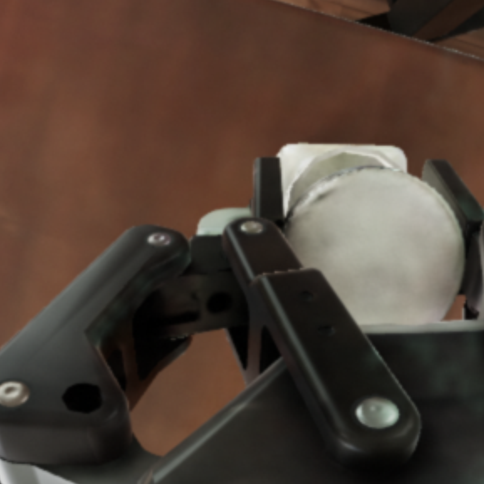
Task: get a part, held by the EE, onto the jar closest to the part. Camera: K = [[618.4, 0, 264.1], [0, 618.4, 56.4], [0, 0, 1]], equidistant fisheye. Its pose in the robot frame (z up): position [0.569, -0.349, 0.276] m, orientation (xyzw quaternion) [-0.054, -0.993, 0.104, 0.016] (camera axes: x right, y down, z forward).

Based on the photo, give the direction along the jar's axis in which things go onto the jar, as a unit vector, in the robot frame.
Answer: [0.00, 0.00, -1.00]

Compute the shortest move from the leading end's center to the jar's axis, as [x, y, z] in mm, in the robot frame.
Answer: [-2.2, -9.4, 0.0]

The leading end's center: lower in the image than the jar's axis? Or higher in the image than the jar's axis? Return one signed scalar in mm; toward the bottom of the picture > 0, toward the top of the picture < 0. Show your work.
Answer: Leading end at [367, 258], jar at [353, 213]
Gap along the axis ≈ 28.1 mm
Pushed straight on, it lands at [349, 247]
Its miss has a component of 33.6 px toward the bottom of the picture
Scale that way ≈ 3.51 px/mm
Offset = 33.6 / 3.51 = 9.6 mm
=> 9.6

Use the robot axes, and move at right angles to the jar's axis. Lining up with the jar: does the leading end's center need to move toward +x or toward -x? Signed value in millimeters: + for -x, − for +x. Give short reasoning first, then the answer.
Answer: Move to the right ≈ 1.1 mm, along [-0.99, 0.11, 0.00]
Move toward the bottom of the picture ≈ -9.6 mm, along [0.11, 0.99, 0.00]
x: 1.1 × -0.99 + -9.6 × 0.11 = -2.1 mm
=> 2.1

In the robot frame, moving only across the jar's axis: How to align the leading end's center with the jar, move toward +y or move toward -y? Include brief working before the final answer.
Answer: Move to the right ≈ 1.1 mm, along [-0.99, 0.11, 0.00]
Move toward the bottom of the picture ≈ -9.6 mm, along [0.11, 0.99, 0.00]
y: 1.1 × 0.11 + -9.6 × 0.99 = -9.4 mm
=> -y
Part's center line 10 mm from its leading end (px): [375, 264]
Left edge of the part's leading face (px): [273, 260]
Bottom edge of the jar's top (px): [353, 280]
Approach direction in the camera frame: [-0.02, 0.21, 0.98]
